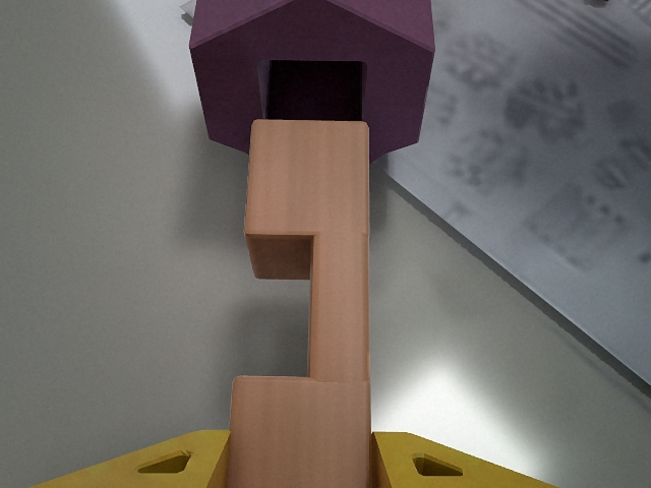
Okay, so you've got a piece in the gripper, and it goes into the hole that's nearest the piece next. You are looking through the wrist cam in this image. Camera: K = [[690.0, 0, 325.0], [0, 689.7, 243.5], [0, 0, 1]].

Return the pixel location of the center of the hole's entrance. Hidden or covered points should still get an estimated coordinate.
(312, 99)
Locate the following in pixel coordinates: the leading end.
(311, 149)
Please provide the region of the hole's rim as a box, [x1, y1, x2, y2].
[256, 59, 367, 134]
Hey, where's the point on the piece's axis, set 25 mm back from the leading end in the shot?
(306, 286)
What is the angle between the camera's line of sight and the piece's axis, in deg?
58
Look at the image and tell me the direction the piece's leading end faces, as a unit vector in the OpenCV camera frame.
[0.02, -0.91, 0.41]
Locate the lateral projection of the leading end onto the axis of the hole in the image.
(309, 173)
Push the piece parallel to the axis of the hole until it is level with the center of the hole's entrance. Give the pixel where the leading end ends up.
(313, 73)
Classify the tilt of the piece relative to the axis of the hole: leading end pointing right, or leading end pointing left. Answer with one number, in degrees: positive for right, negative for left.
0
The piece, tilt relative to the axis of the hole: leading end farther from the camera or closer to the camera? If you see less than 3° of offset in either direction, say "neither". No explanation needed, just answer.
Closer
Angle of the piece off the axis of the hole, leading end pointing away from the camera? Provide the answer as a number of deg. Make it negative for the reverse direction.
-7
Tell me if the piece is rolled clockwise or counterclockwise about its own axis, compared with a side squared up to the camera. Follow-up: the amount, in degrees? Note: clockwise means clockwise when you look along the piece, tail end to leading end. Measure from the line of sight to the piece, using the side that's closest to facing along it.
2° counterclockwise
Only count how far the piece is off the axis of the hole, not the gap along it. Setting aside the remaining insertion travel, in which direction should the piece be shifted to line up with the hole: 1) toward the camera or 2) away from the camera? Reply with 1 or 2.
2
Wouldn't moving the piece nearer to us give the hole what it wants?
No
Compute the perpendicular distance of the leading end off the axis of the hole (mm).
7
